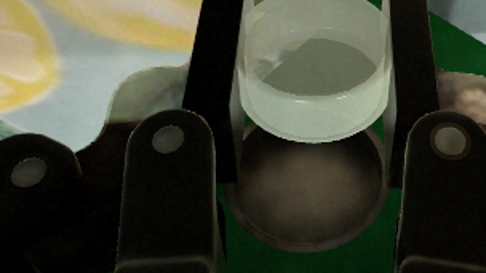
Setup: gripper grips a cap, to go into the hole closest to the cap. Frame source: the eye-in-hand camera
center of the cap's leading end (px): (315, 84)
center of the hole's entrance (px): (306, 172)
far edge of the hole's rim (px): (305, 108)
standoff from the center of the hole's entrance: 27 mm
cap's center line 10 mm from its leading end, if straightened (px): (314, 50)
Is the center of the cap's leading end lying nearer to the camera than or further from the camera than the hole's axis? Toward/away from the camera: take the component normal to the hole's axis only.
further
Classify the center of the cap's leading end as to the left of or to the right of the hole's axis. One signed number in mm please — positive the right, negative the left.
2
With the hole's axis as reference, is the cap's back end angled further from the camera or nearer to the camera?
further
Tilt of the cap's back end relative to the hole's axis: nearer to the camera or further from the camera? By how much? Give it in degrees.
further, 7°
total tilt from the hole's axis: 7°
